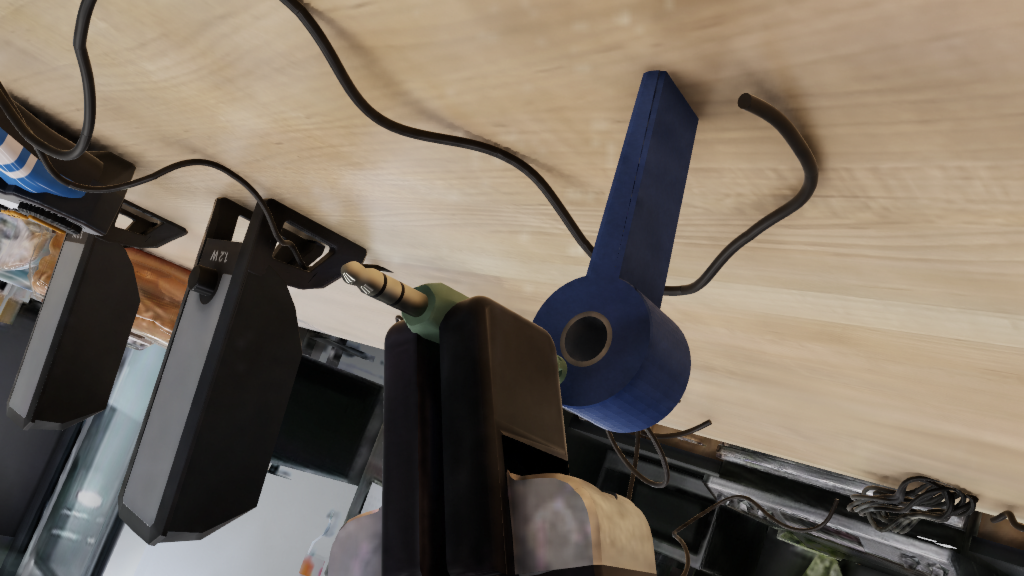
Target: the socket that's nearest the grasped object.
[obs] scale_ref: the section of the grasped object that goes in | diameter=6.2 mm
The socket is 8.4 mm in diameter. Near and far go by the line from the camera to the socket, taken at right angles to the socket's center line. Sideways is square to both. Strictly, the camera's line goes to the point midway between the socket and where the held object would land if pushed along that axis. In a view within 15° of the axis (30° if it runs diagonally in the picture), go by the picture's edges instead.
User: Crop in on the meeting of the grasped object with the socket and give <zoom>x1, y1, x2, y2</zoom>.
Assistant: <zoom>460, 270, 690, 500</zoom>
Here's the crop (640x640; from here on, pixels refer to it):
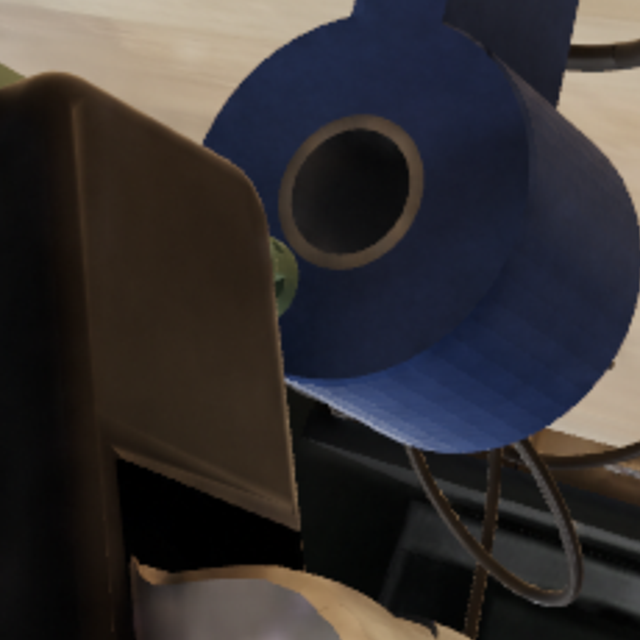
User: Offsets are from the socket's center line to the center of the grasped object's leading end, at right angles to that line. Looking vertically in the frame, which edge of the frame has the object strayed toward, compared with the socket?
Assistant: The bottom edge
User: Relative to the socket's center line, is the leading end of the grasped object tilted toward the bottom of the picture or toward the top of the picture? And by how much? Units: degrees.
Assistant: 2.5 degrees up
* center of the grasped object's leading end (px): [259, 282]
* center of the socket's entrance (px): [349, 191]
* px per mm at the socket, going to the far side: 13.3
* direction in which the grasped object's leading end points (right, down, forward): [0.55, 0.33, 0.77]
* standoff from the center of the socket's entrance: 3.2 mm
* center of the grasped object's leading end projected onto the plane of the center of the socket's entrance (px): [284, 297]
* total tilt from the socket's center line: 2.5 degrees
